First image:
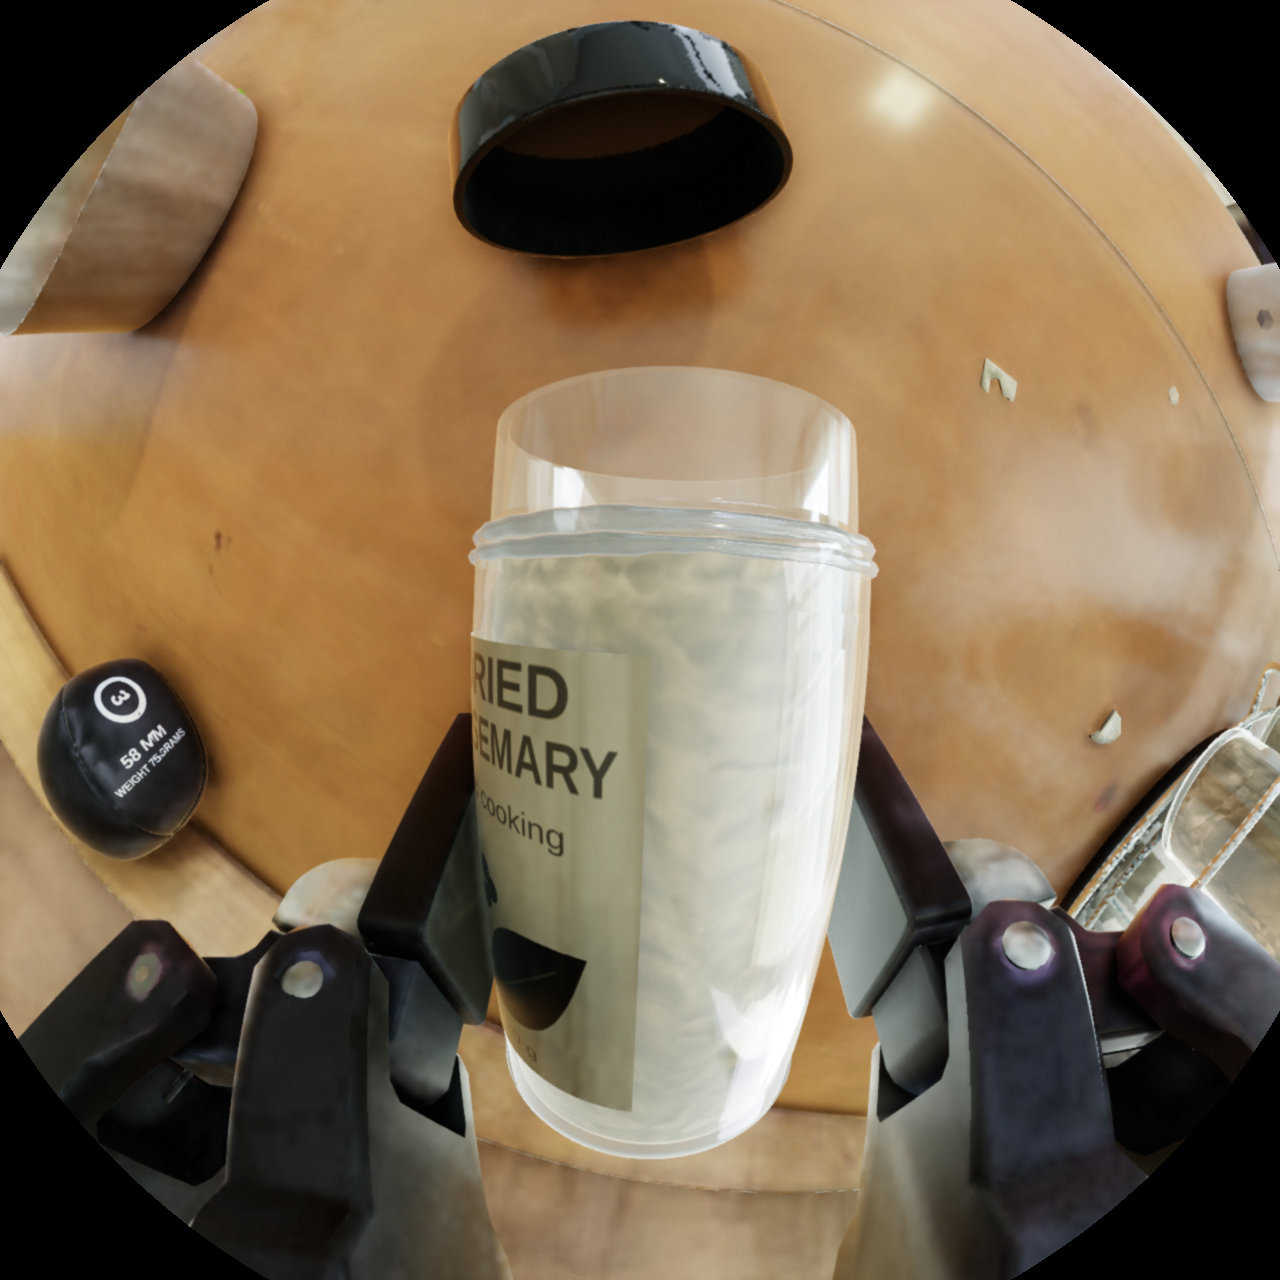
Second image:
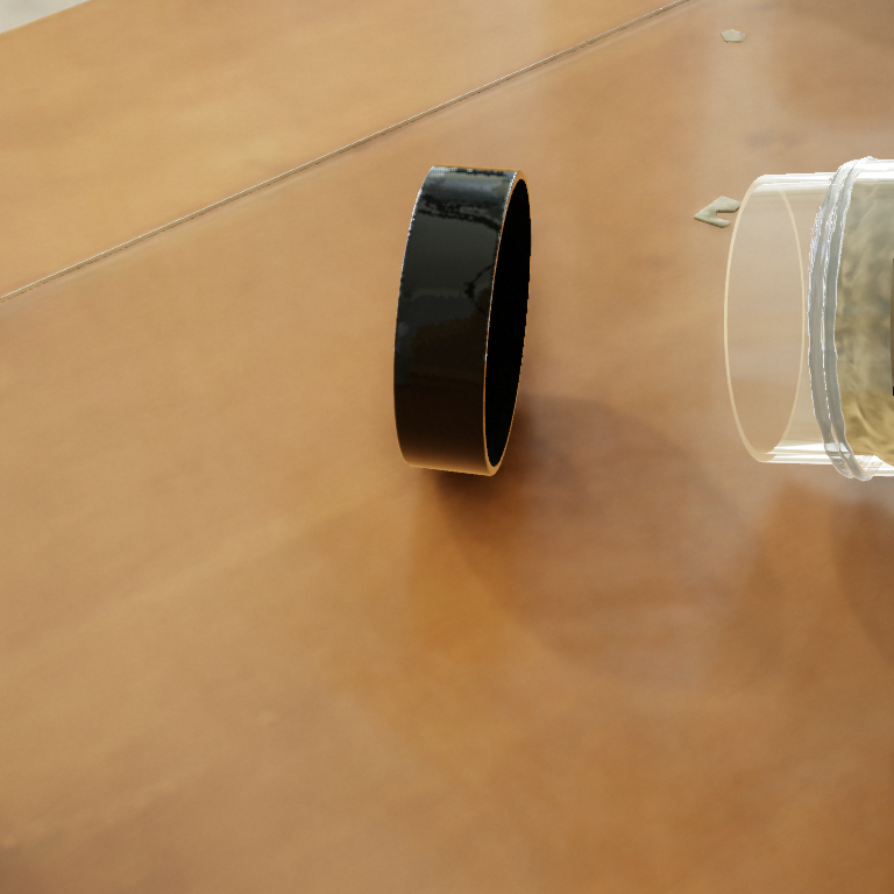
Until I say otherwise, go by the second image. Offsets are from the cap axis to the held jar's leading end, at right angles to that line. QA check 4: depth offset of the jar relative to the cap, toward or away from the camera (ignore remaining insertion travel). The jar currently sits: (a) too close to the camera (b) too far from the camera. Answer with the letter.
a
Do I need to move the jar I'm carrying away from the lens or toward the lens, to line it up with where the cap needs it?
I need to move it away from the lens.
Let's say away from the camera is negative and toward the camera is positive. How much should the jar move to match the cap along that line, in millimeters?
-2.5 mm
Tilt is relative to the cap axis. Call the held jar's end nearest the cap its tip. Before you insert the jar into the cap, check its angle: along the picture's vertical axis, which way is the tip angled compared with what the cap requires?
Down
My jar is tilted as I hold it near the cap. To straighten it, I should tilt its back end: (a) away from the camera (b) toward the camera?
a
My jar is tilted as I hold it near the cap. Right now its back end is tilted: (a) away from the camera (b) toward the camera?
b
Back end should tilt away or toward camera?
away
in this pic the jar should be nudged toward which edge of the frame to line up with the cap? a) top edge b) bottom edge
b
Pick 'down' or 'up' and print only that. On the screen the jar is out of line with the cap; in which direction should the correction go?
down
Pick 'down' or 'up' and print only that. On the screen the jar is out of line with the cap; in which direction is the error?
up
